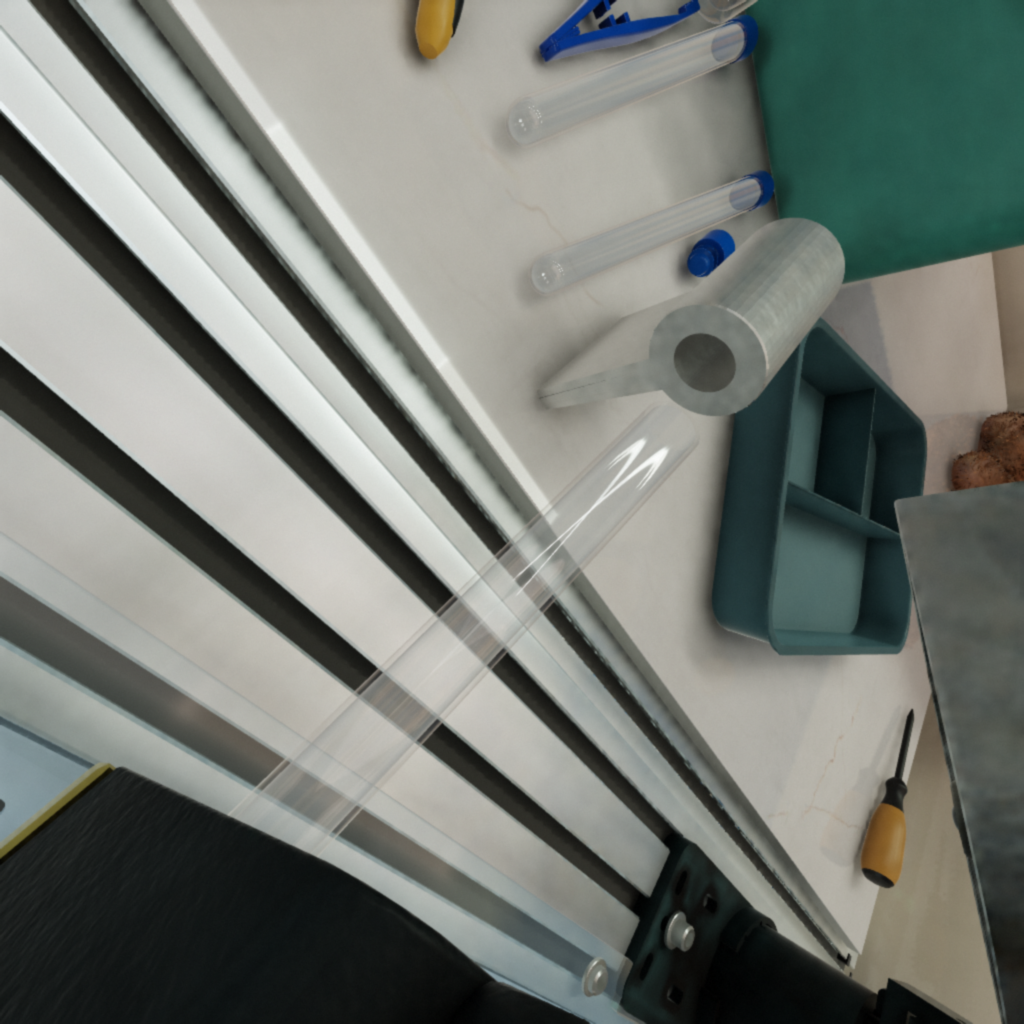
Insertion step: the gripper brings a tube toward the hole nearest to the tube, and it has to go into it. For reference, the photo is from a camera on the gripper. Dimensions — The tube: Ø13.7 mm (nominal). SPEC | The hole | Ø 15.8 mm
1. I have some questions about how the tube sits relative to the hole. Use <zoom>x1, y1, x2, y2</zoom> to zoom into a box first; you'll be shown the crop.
<zoom>540, 230, 880, 570</zoom>
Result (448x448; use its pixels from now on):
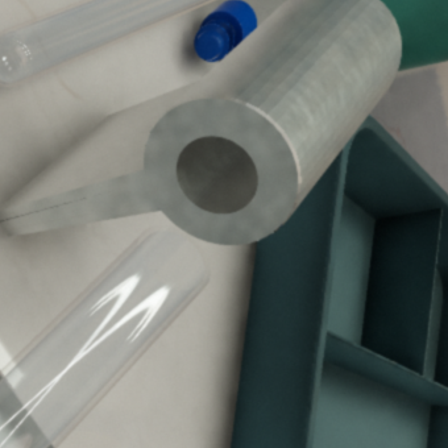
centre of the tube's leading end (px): (173, 260)
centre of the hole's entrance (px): (215, 176)
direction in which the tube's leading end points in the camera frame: [0.67, -0.62, 0.41]
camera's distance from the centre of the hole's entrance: 14.6 cm
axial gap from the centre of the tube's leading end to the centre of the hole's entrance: 25.8 mm
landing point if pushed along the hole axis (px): (240, 184)

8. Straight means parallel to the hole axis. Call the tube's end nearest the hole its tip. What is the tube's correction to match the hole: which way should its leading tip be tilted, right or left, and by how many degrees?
Left, 2 degrees

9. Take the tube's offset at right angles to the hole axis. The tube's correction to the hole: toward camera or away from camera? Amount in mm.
Away from camera, 2.0 mm.

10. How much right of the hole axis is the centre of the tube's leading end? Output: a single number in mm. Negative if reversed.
+4.3

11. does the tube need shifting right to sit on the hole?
no

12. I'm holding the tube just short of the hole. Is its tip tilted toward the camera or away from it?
Toward the camera.
